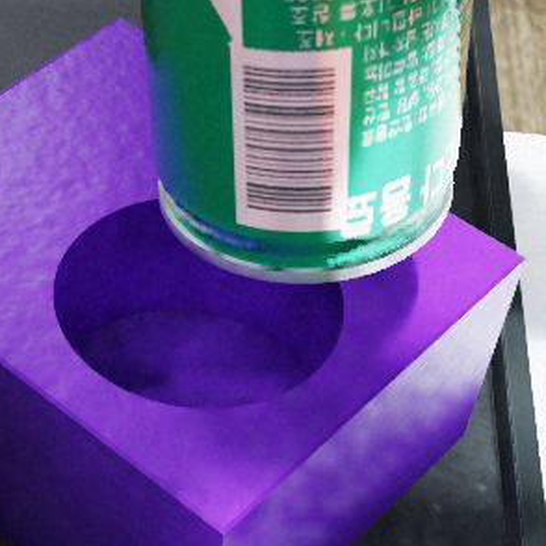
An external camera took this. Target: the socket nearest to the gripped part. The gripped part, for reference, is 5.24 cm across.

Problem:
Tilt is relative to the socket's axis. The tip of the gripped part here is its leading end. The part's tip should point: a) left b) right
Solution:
a
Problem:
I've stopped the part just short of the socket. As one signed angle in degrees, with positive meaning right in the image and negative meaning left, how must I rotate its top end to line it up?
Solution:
8°
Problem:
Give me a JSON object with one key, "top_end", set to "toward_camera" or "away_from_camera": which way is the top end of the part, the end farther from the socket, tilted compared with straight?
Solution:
{"top_end": "away_from_camera"}
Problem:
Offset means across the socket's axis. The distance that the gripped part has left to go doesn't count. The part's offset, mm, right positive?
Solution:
16 mm
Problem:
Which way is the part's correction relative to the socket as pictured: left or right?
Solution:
Left
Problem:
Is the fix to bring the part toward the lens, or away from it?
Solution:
Toward the lens, 5 mm.
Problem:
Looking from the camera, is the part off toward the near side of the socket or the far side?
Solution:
Far side
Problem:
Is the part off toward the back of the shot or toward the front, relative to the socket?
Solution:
Toward the back
